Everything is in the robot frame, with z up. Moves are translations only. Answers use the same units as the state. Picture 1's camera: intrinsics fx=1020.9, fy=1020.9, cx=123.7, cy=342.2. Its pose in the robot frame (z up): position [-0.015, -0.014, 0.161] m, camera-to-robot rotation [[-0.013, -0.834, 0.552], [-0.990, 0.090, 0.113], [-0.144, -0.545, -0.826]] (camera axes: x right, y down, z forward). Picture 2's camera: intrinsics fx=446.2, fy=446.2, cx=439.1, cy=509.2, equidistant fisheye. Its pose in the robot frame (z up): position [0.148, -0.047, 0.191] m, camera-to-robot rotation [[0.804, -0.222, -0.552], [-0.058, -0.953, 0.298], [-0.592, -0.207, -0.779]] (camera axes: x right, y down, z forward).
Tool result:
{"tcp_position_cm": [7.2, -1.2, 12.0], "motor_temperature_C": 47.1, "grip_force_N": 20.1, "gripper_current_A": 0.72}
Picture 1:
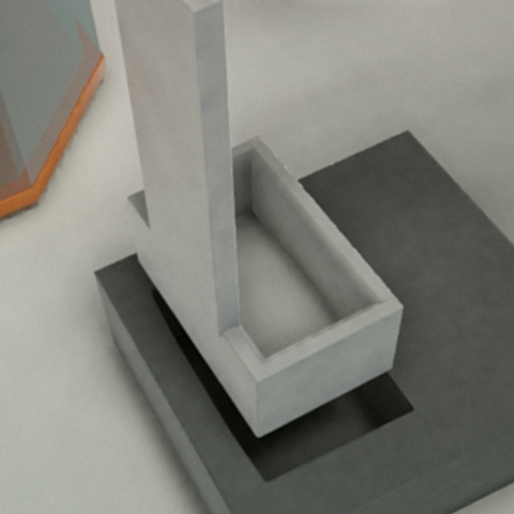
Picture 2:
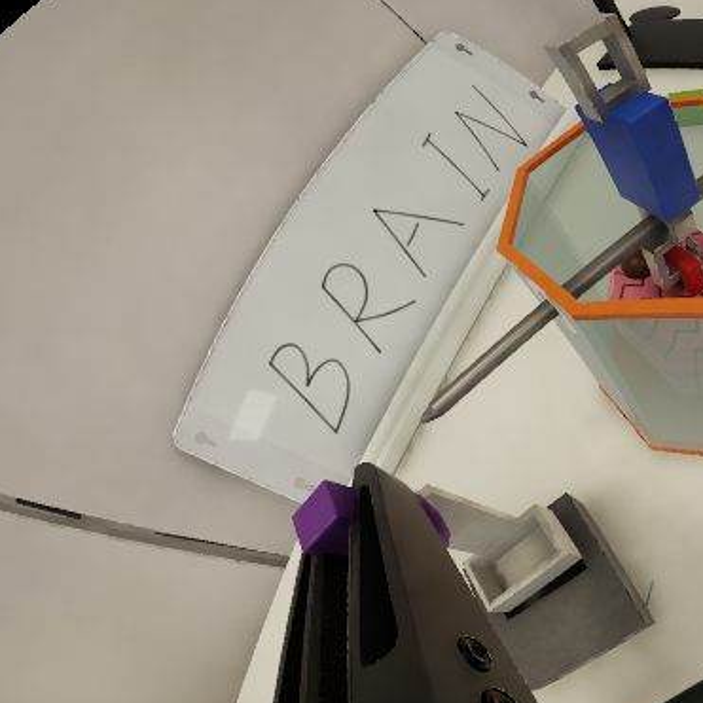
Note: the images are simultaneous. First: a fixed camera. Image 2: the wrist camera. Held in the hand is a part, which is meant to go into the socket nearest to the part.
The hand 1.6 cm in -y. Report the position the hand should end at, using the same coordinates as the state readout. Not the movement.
[7.2, -2.8, 12.0]
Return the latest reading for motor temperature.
47.1 C
